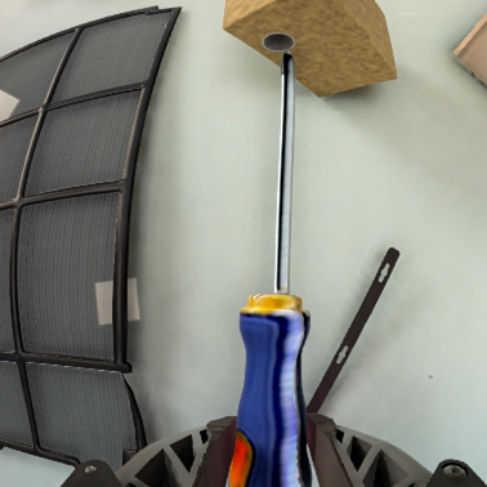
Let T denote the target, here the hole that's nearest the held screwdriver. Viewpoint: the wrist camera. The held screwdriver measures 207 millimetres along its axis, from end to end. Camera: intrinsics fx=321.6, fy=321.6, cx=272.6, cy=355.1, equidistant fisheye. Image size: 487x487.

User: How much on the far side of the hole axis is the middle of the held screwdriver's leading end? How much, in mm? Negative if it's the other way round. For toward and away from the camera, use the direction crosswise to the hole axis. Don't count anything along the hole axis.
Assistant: 6

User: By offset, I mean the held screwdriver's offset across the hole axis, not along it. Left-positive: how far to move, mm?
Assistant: 3 mm

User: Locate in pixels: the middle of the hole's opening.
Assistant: (278, 42)

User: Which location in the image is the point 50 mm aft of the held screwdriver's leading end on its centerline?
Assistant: (284, 157)

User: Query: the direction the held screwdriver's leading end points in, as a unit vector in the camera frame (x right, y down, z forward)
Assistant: [0.03, -0.98, -0.19]

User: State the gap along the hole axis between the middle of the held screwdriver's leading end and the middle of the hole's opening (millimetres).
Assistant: 0 mm

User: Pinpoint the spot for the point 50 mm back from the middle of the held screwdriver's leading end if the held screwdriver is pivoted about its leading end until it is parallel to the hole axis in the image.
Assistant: (289, 158)

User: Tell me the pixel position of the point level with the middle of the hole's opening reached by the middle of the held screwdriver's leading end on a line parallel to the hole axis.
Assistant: (287, 51)
